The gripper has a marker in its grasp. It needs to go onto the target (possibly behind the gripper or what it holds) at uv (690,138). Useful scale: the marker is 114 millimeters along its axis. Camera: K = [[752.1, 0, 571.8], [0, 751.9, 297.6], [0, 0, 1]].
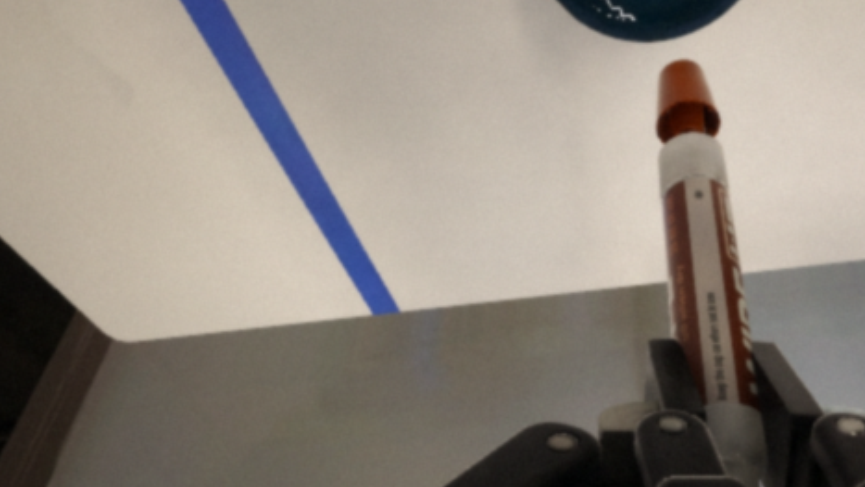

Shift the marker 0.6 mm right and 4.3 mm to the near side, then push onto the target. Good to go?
Not yet. That move goes the wrong way. Shift the marker 0.6 mm right and 4.3 mm to the far side. Then slide it straight on.
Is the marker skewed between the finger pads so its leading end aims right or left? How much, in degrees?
Right, 1°
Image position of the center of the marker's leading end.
(690, 157)
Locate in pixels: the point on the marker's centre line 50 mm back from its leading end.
(707, 303)
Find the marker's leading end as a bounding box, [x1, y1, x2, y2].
[657, 131, 723, 181]
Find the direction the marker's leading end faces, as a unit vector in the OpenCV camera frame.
[0.02, -0.79, 0.61]
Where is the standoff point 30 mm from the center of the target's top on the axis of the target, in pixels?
(700, 211)
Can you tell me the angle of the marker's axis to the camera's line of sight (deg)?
42°
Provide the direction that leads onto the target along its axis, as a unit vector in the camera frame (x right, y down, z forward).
[0.00, -0.77, 0.64]
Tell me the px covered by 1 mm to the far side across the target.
2.7
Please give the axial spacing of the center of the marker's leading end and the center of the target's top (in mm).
13.1 mm
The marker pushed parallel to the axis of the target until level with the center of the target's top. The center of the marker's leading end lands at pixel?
(686, 127)
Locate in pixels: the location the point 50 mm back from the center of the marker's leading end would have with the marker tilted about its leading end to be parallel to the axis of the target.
(711, 299)
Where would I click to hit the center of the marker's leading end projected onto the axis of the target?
(694, 168)
